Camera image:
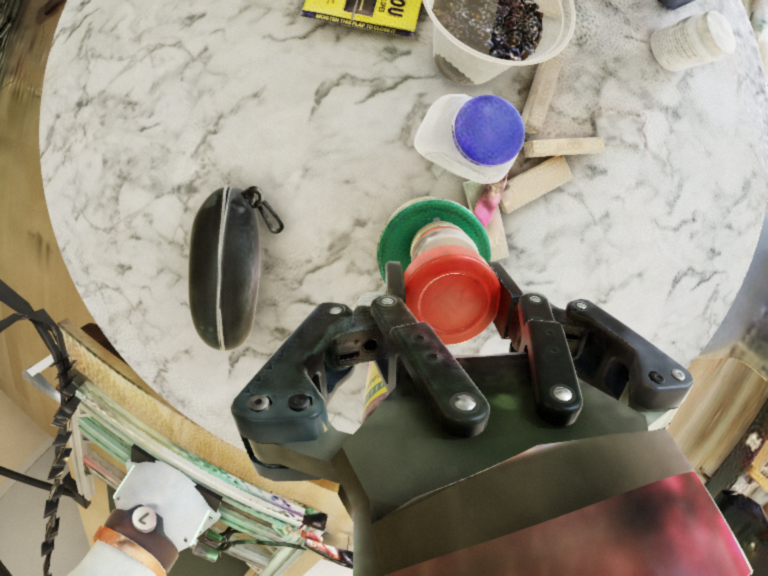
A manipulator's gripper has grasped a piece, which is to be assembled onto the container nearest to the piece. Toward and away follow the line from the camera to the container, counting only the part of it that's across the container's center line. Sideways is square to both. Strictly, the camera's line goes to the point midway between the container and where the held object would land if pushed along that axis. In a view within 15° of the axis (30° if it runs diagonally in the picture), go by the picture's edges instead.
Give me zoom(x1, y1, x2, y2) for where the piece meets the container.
zoom(330, 160, 540, 370)
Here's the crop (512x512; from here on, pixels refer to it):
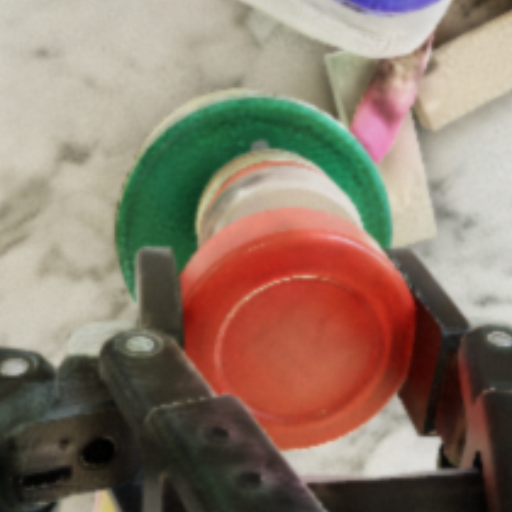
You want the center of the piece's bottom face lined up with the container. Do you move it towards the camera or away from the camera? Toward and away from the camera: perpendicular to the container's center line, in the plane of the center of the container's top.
Away
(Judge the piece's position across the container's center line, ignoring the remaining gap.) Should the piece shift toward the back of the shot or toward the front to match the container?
Toward the back
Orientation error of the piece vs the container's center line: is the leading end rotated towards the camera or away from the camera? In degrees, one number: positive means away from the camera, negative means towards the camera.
-9
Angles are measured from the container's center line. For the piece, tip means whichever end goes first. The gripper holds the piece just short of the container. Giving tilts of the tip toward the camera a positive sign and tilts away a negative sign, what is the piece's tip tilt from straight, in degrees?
+9°
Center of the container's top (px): (291, 266)
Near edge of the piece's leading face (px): (238, 219)
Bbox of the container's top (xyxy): [211, 187, 368, 340]
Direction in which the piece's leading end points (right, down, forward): [-0.01, -0.45, 0.89]
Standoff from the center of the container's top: 5.39 cm
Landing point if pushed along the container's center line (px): (257, 247)
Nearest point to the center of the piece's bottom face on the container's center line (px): (329, 340)
